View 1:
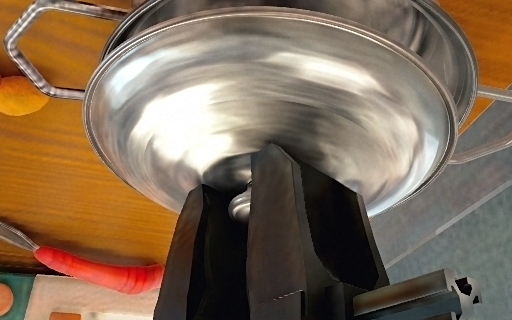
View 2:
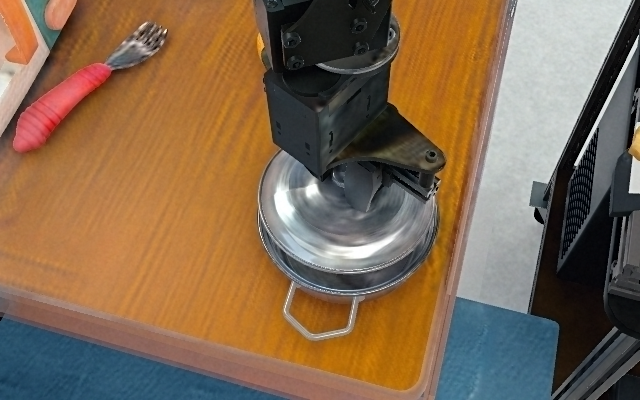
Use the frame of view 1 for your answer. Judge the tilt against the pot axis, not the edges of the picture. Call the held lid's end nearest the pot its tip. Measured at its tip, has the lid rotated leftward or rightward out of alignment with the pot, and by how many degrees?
Rightward, 2°
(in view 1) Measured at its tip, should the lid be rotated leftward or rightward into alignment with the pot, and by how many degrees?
Leftward, 2°
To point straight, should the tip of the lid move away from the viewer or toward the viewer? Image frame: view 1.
toward
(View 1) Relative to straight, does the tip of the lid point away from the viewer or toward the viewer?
away
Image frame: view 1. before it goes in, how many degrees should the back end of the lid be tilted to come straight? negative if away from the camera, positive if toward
-2°
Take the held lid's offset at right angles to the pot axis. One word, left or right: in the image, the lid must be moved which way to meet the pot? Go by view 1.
right
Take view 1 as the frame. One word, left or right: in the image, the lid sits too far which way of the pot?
left
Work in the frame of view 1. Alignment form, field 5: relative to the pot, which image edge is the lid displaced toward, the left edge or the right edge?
Left edge
